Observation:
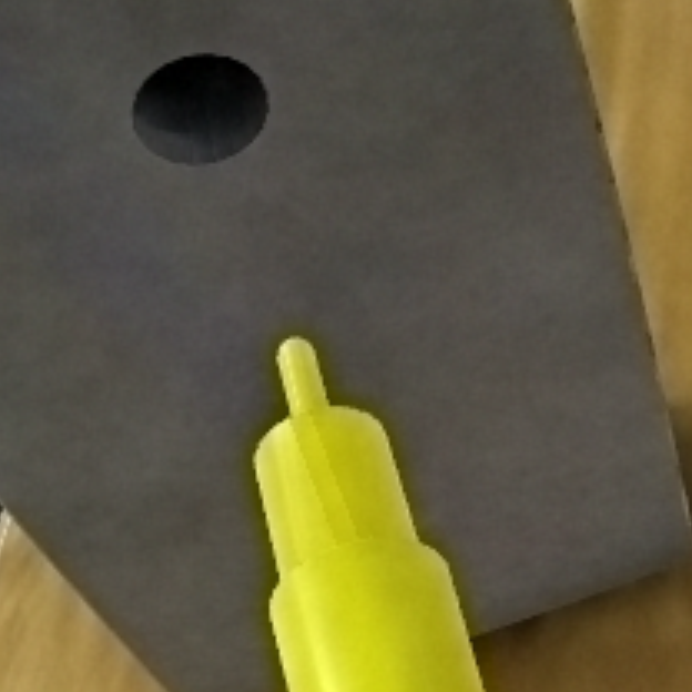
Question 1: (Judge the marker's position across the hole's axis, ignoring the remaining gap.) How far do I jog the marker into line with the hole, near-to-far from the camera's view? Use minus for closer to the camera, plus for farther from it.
-3.3 mm

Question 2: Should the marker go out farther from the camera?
No

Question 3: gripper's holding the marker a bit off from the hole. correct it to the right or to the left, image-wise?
to the left

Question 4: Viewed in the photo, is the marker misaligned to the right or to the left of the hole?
Right
